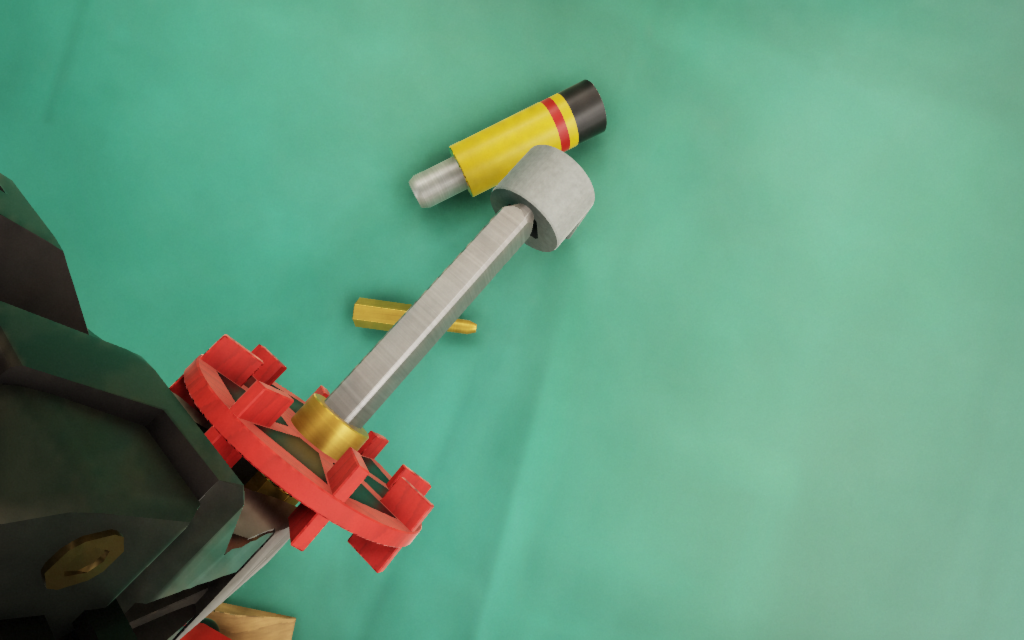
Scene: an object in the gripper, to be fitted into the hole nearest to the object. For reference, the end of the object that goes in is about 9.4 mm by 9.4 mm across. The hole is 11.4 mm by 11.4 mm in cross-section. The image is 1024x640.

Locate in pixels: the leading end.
x=525, y=211

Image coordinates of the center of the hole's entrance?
x=522, y=221

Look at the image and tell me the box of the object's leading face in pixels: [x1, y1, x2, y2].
[515, 201, 536, 221]

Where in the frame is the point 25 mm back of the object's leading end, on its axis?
x=472, y=271

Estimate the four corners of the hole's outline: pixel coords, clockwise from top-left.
x=507, y=202, x=536, y=219, x=538, y=240, x=510, y=223

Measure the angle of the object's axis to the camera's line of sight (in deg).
65 deg

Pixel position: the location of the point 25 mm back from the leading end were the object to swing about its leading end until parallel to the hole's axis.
x=472, y=271

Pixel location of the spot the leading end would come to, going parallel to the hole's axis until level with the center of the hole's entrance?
x=526, y=210

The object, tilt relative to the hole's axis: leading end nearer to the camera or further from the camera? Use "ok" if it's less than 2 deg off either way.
ok

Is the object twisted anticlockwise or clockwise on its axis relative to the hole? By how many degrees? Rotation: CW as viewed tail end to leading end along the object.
anticlockwise, 1 deg

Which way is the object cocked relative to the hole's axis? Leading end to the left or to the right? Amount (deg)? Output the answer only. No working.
0 deg

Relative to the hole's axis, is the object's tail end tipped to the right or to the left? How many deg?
0 deg

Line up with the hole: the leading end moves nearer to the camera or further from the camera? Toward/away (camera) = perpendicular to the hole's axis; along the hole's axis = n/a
further

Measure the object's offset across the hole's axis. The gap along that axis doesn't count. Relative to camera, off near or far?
Near
